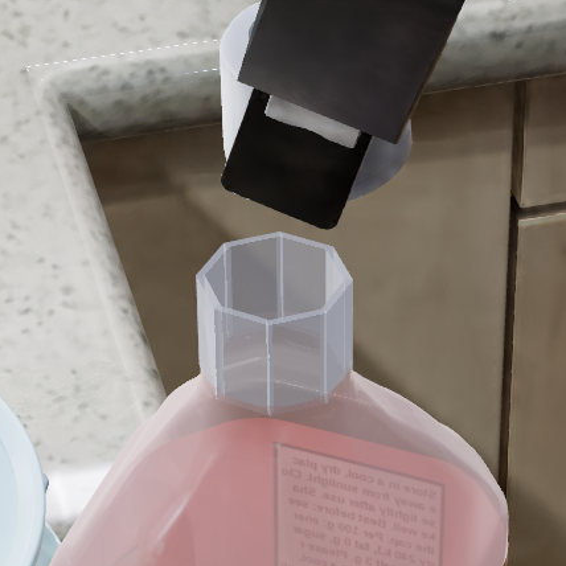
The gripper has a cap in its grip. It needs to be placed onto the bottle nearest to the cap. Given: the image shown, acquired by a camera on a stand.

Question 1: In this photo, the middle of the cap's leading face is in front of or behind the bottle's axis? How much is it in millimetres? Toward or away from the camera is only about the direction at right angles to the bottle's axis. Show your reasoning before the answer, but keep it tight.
Lower end at [318, 146], bottle at [274, 277]
Gap along the axis ≈ 19.4 mm
Pushed straight on, it lands at [318, 237]
Its miss has a component of 39.5 px away from the viewer
Scale that way ≈ 3.36 px/mm
Offset = 39.5 / 3.36 = 11.8 mm
So: behind, 11.8 mm

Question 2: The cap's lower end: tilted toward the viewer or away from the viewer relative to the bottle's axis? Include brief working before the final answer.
If it were straight, the cap would be seen about 56° from end-on
It's seen about 51° from end-on
Its top leans 56 - 51 = 5° toward the viewer, so its lower end points away from the viewer
So: away

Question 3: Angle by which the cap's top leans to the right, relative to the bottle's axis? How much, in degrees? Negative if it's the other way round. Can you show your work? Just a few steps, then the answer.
Lower end at [318, 146]
10 mm back along its center line: [313, 101]
If it were straight, that would be at [318, 98]
The difference has a component of 5.2 px to the left
At about 5.82 px/mm, that's 5.2 / 5.82 = 0.9 mm
Its top leans asin(0.9 / 10) = 5° that way, so its lower end points to the right
So: -5
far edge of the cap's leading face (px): [317, 88]
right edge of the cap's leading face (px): [413, 139]
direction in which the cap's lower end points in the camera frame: [0.11, 0.71, 0.70]
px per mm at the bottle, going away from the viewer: 3.4
